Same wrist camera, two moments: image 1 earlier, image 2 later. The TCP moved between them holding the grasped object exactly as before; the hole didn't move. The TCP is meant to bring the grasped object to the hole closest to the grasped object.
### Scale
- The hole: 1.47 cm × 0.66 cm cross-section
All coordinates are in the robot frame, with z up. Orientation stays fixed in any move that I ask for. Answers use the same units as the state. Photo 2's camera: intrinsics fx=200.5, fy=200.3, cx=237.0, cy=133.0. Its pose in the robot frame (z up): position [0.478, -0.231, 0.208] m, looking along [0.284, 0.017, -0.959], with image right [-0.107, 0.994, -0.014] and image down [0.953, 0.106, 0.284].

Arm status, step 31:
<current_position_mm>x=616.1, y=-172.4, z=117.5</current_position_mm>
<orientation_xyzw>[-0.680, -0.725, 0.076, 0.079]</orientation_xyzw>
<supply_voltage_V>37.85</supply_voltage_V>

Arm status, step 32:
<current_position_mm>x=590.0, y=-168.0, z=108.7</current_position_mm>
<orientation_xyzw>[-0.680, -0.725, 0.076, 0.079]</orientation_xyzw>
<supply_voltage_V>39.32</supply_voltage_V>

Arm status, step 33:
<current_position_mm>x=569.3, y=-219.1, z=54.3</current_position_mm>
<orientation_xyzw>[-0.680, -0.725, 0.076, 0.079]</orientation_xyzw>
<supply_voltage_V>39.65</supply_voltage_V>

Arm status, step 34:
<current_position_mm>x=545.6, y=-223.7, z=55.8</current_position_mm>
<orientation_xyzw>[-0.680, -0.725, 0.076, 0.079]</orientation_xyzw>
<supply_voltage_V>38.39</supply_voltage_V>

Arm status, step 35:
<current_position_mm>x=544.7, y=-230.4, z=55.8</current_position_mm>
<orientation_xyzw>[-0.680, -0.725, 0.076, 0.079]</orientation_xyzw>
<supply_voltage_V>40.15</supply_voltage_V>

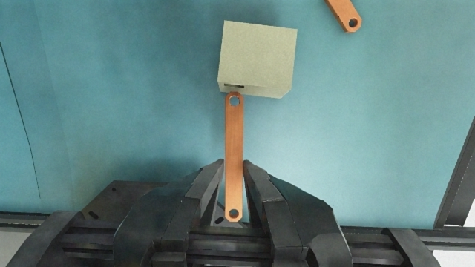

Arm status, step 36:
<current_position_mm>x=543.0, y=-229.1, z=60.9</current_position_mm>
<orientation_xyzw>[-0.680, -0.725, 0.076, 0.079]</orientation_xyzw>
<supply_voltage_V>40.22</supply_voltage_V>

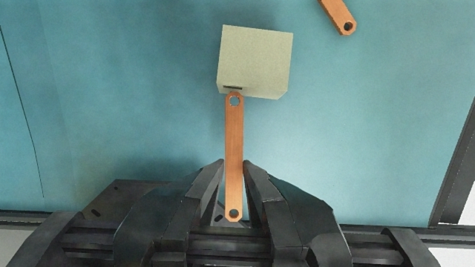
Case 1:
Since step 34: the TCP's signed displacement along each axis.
x=-2.6, y=-5.4, z=5.1
